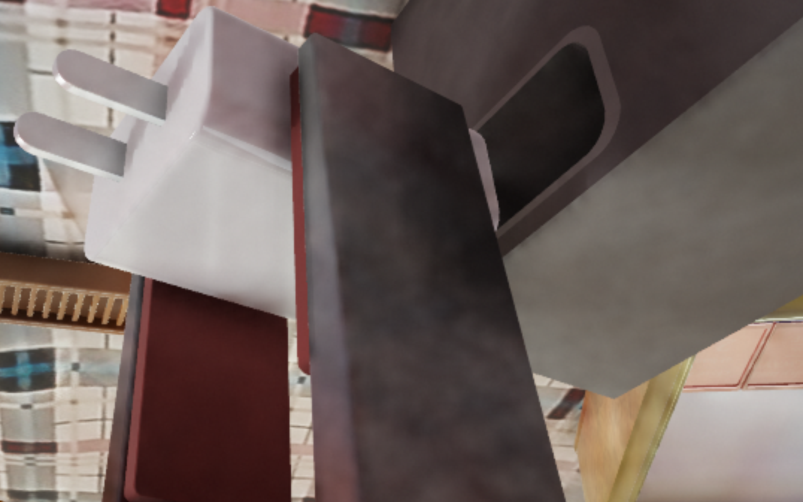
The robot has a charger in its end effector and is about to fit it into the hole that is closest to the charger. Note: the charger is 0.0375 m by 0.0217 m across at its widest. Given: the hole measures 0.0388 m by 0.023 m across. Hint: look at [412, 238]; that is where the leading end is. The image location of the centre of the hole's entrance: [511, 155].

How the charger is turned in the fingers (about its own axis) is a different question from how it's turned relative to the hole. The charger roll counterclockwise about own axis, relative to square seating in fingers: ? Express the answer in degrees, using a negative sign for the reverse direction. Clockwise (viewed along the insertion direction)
-1
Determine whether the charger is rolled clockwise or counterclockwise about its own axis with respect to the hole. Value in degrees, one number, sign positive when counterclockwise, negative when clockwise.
-1
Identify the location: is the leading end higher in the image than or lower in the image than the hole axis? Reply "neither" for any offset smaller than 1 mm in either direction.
Lower
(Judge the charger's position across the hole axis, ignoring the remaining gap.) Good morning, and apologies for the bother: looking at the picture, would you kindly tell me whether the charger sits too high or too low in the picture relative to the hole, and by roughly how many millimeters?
Too low, by 18.4 mm
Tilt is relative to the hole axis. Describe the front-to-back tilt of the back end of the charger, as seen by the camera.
Leaning toward the camera
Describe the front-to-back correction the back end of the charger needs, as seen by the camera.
Leaning away from the camera
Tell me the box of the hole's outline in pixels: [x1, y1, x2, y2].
[436, 28, 612, 272]
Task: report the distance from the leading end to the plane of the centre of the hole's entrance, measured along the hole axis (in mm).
11.8
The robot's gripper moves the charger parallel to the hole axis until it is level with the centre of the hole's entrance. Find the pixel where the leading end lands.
[472, 261]
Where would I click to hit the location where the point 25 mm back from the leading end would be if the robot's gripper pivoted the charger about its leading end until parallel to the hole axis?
[271, 186]
